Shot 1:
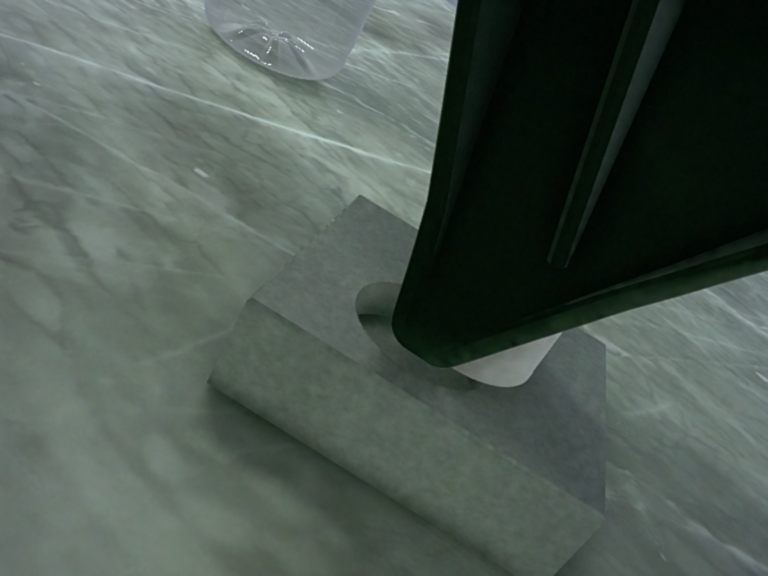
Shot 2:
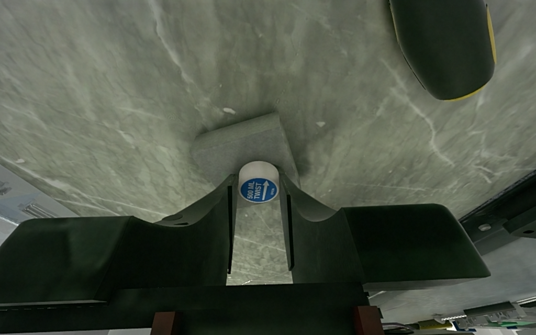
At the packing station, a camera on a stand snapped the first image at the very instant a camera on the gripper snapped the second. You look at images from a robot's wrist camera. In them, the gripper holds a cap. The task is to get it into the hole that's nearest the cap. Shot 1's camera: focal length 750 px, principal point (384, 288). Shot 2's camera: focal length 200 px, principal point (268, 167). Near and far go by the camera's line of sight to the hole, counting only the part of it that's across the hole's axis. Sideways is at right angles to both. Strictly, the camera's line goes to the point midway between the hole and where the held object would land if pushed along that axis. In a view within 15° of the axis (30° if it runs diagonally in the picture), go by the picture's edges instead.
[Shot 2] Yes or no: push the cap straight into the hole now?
No. Move the cap 6 mm to the right and 5 mm away from the viewer. Then guide it straight in.

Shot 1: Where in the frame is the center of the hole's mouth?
(426, 332)

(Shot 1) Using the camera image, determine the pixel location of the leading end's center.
(467, 332)

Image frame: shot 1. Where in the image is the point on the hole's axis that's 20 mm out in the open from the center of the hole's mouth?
(478, 253)

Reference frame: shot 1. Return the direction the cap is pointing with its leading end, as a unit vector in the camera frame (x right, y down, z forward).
[-0.45, 0.75, 0.48]

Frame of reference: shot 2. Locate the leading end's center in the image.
(259, 175)

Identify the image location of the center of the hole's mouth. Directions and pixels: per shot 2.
(267, 178)

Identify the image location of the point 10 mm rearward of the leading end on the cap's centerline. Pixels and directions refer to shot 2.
(258, 185)

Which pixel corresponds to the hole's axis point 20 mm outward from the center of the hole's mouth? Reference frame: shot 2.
(267, 198)

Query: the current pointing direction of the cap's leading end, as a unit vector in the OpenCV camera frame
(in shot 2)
[-0.02, -0.68, 0.74]

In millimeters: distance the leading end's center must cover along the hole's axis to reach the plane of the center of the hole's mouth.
3 mm

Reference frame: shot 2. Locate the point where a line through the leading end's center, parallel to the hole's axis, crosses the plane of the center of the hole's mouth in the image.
(259, 173)

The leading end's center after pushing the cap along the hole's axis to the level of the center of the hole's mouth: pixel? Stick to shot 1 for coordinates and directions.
(460, 342)

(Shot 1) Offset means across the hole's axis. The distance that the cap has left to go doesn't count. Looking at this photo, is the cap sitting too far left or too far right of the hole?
It's sitting too far right.

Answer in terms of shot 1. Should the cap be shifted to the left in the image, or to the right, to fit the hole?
It should be shifted to the left.
